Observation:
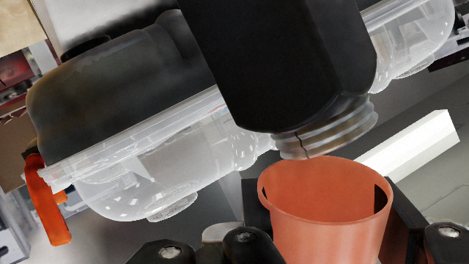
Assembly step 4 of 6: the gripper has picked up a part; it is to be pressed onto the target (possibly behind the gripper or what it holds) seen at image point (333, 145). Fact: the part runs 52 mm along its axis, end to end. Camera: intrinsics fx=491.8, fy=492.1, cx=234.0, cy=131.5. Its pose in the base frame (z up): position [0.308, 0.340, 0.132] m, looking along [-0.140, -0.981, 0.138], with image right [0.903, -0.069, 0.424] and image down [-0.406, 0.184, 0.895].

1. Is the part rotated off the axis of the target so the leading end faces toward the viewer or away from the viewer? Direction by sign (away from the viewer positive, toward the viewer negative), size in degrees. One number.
-14
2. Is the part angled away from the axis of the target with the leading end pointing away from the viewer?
No
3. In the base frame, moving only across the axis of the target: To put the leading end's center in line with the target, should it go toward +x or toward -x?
+x
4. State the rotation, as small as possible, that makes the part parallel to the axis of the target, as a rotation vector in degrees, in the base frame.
[-14, 25, 0]
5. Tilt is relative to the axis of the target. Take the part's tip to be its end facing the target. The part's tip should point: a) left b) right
a
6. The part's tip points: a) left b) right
b
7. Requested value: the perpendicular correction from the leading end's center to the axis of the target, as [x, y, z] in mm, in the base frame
[7.1, 0.4, 0.0]
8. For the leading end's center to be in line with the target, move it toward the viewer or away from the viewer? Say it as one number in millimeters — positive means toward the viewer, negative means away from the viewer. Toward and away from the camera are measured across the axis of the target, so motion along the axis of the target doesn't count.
0
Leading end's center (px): (324, 184)
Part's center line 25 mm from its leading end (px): (319, 251)
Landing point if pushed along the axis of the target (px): (310, 154)
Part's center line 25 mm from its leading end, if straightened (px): (356, 255)
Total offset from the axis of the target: 7 mm
